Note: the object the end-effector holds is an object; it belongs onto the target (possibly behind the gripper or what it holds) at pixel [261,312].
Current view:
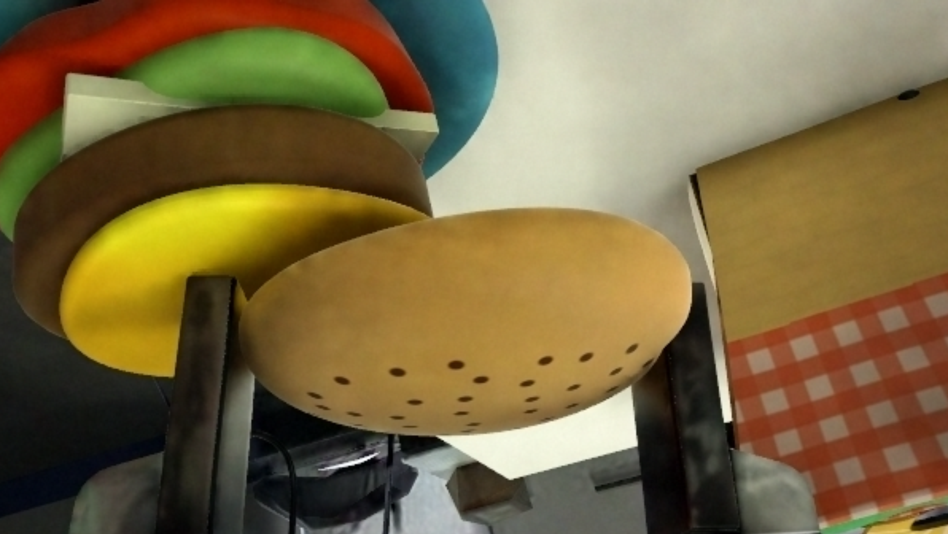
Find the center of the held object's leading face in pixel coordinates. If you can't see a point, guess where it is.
(459, 285)
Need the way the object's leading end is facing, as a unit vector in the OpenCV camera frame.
[-0.12, -0.93, 0.35]
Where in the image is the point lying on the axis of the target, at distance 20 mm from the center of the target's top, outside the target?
(278, 428)
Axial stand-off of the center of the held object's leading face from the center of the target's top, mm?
5.8 mm
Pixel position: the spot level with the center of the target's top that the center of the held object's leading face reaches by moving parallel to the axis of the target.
(451, 252)
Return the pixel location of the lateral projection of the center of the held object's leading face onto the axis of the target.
(266, 344)
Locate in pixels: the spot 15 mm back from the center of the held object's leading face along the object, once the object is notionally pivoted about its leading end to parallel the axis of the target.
(481, 375)
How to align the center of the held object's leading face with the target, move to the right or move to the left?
Left
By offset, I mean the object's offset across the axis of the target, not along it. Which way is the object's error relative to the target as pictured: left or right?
Right
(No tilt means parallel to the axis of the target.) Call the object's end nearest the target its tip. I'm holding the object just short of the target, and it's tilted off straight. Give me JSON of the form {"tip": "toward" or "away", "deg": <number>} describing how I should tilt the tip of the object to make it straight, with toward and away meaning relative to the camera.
{"tip": "away", "deg": 2}
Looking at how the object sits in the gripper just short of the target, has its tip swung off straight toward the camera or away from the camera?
Its tip has swung 2° toward the camera.
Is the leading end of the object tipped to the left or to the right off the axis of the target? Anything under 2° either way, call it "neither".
Right
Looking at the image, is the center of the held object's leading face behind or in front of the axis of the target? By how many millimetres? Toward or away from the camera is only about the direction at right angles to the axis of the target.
9.8 mm in front
